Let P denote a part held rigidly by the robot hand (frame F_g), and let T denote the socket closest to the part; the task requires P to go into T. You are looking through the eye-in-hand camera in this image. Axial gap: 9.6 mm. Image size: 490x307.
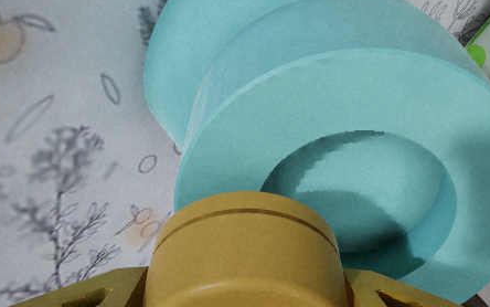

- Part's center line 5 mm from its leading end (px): (245, 283)
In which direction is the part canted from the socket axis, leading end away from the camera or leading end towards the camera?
Towards
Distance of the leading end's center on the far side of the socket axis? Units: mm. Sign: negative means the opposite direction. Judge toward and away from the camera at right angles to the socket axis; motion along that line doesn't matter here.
-2
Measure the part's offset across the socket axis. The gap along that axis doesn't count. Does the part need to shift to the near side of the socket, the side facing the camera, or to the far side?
far
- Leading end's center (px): (246, 256)
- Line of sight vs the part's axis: 51°
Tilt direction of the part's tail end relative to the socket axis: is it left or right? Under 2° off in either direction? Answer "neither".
neither
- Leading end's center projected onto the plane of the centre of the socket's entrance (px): (247, 217)
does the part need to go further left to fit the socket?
no
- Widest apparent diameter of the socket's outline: 203 px
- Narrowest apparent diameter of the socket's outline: 156 px
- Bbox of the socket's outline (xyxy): [254, 130, 456, 289]
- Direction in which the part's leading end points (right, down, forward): [-0.03, -0.55, 0.83]
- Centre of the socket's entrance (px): (355, 216)
